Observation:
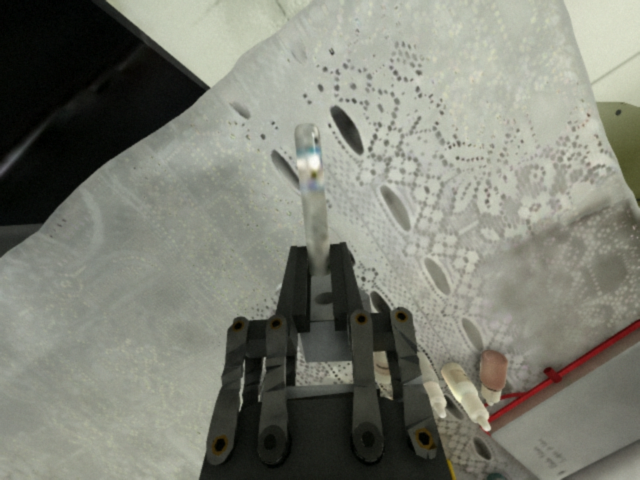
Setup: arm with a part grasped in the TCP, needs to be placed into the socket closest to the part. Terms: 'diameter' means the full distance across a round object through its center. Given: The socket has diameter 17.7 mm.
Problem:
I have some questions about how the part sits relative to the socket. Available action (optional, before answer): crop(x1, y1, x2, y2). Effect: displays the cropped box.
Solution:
crop(240, 180, 380, 320)
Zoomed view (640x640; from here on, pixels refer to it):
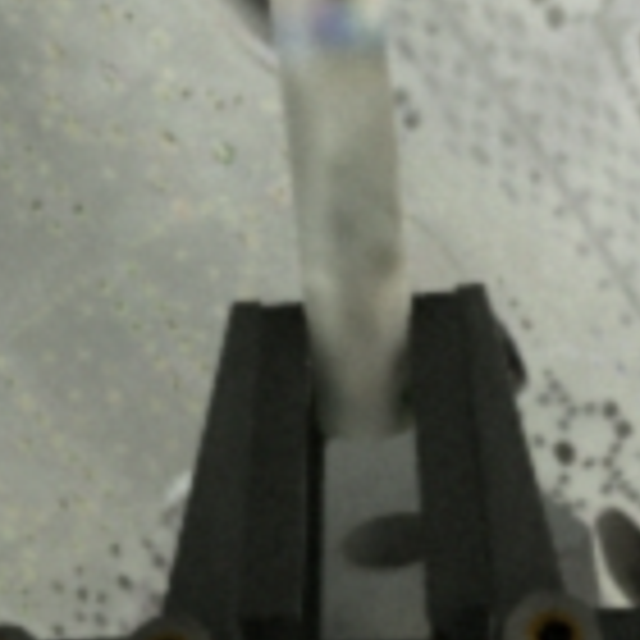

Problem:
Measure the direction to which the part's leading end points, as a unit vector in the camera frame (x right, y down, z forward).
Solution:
[0.09, 0.94, 0.33]

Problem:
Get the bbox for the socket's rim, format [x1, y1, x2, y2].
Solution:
[340, 512, 446, 569]

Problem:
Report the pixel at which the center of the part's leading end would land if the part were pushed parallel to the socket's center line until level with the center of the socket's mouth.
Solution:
(390, 537)

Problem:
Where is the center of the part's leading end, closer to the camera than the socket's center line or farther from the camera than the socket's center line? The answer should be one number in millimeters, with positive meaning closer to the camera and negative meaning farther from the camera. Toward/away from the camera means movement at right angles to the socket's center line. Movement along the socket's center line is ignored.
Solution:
-1

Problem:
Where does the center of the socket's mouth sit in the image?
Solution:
(393, 539)

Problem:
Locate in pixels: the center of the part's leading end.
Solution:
(369, 416)

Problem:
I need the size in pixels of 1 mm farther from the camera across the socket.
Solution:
3.1

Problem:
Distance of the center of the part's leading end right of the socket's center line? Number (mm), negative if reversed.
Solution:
0

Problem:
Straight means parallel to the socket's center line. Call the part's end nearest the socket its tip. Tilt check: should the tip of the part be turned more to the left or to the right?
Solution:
right

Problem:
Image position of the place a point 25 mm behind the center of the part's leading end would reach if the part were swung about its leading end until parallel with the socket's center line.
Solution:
(342, 269)

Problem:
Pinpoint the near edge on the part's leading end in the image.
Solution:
(373, 441)

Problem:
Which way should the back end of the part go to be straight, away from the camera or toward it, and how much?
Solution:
Away from the camera, 4 degrees.

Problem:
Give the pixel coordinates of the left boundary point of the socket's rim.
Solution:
(340, 549)

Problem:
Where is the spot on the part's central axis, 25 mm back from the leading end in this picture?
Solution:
(354, 271)
